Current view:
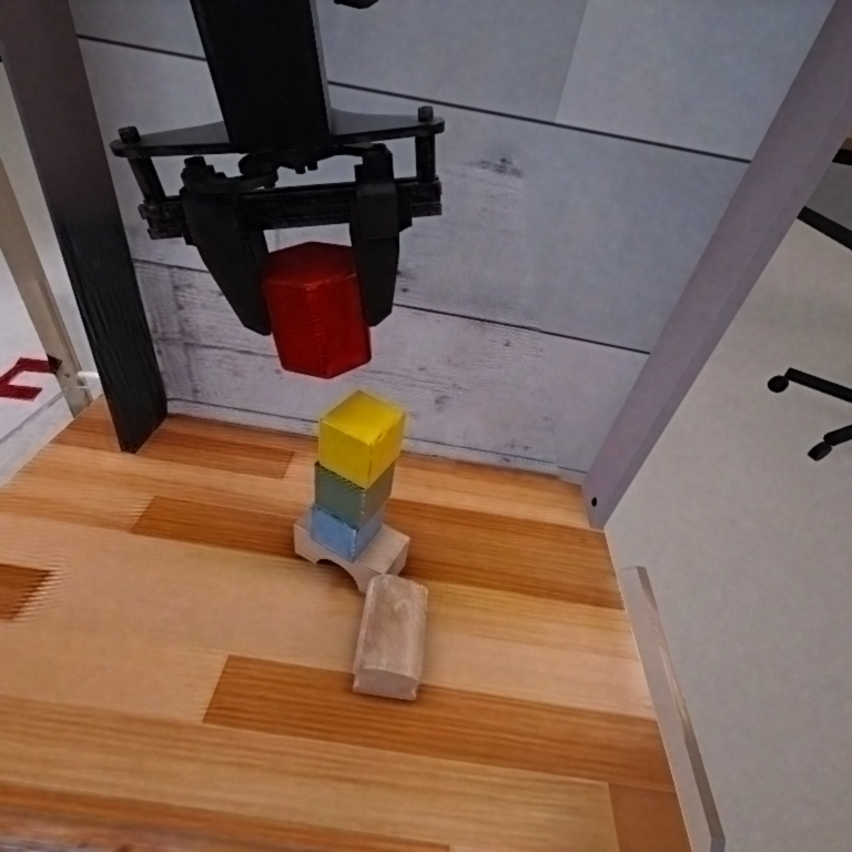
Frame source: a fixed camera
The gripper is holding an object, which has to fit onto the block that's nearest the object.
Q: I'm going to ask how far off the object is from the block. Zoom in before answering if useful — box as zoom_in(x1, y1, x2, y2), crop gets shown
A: zoom_in(130, 220, 450, 540)
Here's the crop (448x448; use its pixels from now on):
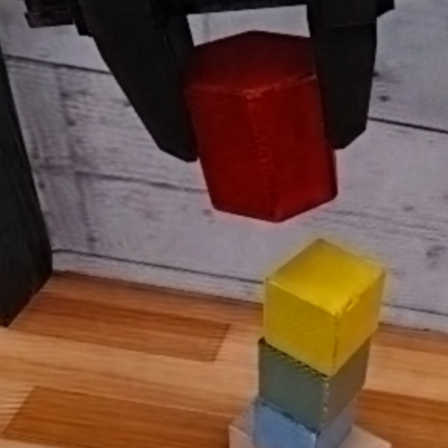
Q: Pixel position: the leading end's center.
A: (276, 184)
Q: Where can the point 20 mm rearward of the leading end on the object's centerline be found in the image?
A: (265, 127)
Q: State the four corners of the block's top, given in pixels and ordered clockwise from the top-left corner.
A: (264, 277), (318, 235), (387, 267), (337, 315)
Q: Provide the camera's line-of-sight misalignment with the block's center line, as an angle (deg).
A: 51 degrees
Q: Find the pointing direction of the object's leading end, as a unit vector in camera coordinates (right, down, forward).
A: [0.03, 0.74, 0.68]
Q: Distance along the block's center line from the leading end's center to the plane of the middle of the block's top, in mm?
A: 24 mm
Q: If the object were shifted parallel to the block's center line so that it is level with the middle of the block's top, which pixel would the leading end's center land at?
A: (275, 245)
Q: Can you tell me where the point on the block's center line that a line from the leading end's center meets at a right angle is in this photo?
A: (332, 211)
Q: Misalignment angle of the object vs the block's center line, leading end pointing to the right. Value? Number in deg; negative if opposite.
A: 10
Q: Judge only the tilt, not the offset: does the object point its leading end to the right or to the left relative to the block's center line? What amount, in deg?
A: Right, 10 degrees
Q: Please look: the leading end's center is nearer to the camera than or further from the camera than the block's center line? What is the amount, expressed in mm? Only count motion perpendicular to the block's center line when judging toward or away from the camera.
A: Further, 13 mm
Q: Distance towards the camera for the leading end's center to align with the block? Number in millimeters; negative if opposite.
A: 13
